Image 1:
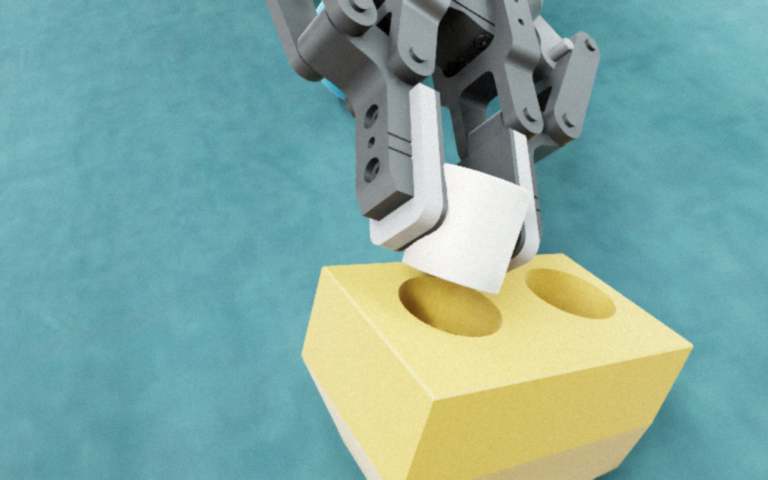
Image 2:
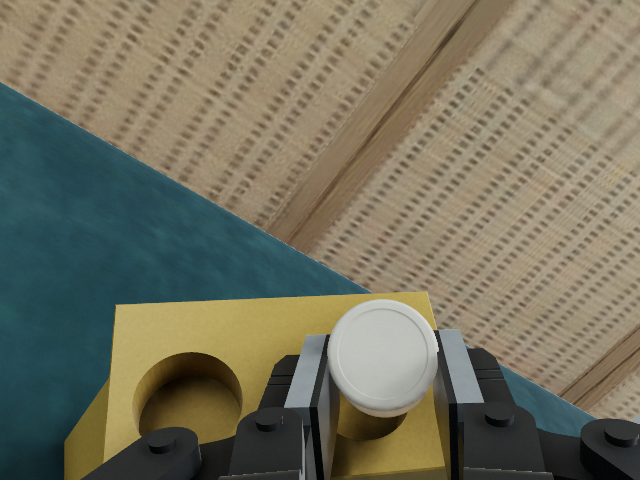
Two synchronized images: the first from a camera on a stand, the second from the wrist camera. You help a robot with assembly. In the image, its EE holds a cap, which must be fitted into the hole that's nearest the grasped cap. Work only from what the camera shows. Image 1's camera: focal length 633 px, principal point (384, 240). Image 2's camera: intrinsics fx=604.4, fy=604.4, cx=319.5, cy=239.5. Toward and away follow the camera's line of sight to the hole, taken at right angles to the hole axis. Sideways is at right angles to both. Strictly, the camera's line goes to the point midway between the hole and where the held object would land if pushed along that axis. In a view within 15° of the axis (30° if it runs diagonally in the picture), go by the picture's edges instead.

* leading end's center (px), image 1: (449, 277)
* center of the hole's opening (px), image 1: (450, 304)
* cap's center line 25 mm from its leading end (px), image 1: (481, 182)
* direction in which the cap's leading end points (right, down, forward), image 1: [-0.32, 0.95, 0.04]
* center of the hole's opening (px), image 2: (360, 389)
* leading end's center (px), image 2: (383, 368)
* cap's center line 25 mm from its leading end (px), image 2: (382, 353)
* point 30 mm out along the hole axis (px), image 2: (383, 338)
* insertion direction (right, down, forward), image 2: [-0.13, 0.60, 0.79]
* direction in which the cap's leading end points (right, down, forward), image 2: [0.11, 0.33, 0.94]
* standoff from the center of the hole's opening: 9 mm
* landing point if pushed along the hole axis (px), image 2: (376, 382)
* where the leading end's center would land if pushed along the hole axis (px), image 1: (438, 309)

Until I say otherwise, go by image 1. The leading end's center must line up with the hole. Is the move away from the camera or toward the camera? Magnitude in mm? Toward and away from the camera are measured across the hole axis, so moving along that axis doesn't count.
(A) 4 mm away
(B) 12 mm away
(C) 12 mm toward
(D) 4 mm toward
A

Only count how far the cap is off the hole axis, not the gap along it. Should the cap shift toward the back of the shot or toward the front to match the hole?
Toward the back

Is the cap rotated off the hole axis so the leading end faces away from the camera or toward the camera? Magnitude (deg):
toward, 22.0°

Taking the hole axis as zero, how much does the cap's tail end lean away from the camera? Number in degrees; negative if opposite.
22.0
